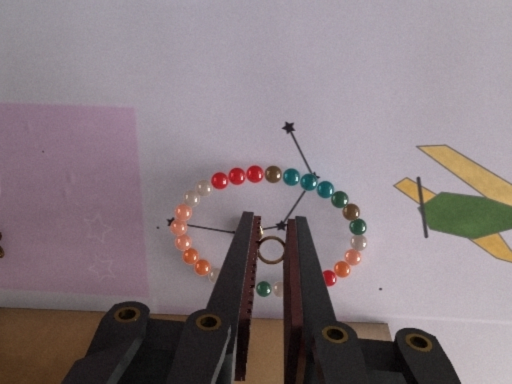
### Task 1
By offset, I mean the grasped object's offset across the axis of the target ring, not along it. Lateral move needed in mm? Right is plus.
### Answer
-10.0 mm
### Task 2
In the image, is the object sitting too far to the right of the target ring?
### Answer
Yes
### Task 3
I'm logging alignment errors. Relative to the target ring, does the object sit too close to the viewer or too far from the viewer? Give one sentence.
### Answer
It sits too close to the viewer.
